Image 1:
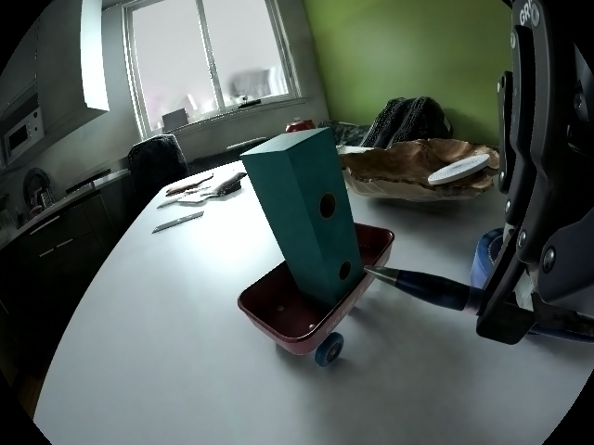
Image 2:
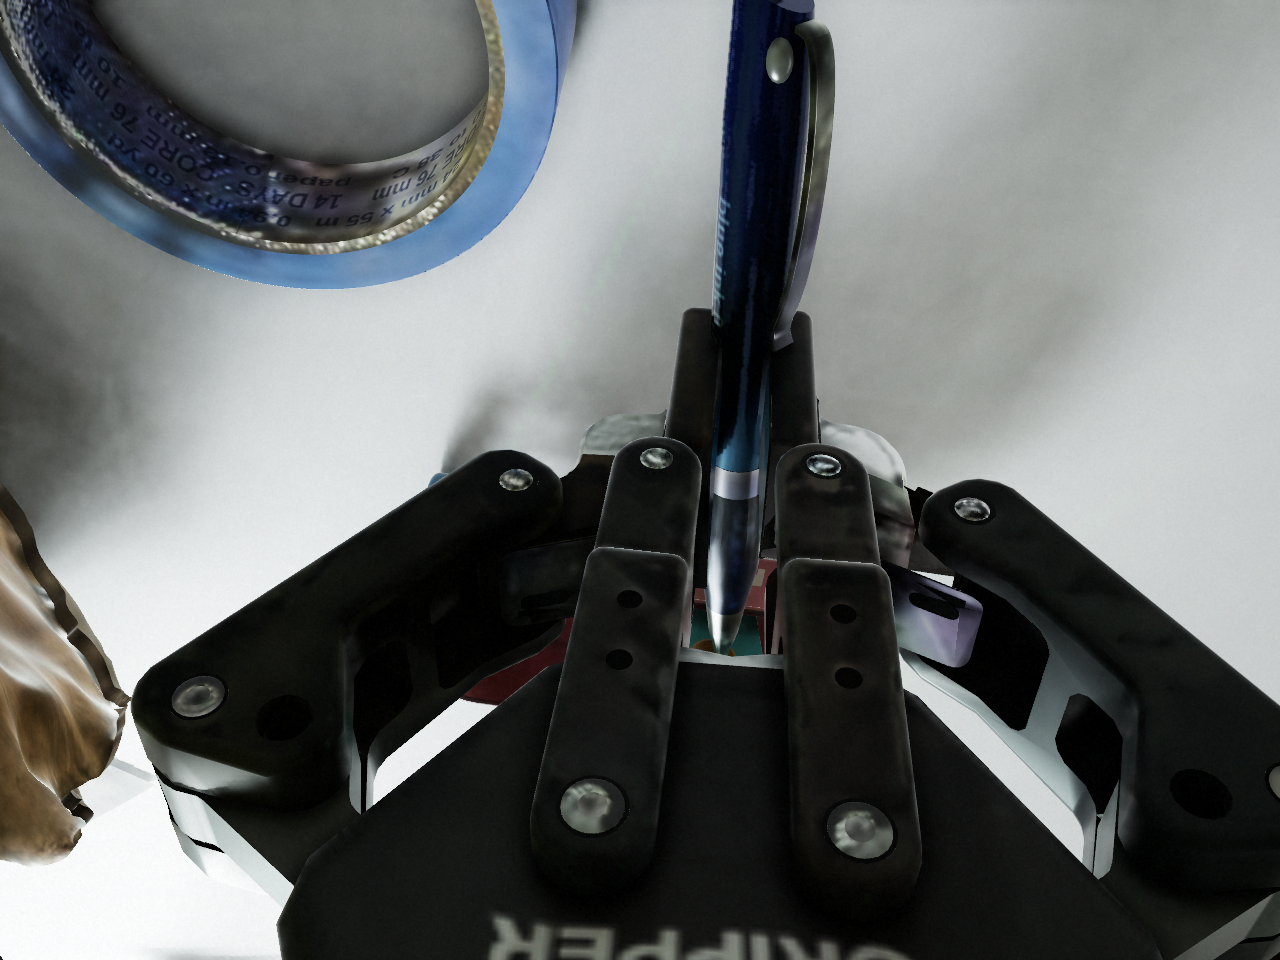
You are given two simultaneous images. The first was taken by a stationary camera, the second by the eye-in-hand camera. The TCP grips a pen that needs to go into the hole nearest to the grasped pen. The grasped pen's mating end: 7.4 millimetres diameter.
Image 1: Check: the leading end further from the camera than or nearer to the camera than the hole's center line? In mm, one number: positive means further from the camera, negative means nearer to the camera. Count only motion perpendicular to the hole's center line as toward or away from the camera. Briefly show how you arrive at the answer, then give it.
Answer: Image 1: leading end at x=364, y=267, hole at x=345, y=270
Image 2: leading end at x=721, y=653, hole at x=712, y=659
Let g be the gap along the axis, d the offset away from image 1's camera, and s the offset downward in image 1
s ≈ -3.9 mm
In image 1 it looks 7.5 mm out along the axis: 0.87 g + 0.49 d + 0.01 s = 7.5
In image 2 it looks 1.2 mm across the axis (right is positive): -0.86 d + 0.51 s = 1.2
Solving: g = 10.8 mm, d = -3.7 mm
So: -3.7
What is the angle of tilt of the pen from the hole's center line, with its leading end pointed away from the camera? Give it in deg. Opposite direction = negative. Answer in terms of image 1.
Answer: -11
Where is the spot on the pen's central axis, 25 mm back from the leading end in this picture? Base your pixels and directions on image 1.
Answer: x=420, y=285
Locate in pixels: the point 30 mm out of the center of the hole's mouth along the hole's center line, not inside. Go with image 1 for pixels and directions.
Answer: x=405, y=291
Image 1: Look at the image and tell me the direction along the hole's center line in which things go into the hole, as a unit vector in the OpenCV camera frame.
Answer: [-0.70, -0.17, 0.70]
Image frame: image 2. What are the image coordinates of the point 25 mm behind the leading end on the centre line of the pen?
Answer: x=728, y=562
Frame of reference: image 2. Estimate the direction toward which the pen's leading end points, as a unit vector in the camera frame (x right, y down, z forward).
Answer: [-0.01, 0.75, 0.66]
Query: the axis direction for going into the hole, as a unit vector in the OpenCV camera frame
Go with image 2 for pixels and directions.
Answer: [-0.14, 0.65, 0.75]
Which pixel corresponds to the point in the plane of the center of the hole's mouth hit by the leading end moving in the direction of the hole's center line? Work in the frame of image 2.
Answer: x=711, y=682
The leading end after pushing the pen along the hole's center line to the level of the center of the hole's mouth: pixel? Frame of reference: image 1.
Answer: x=344, y=261
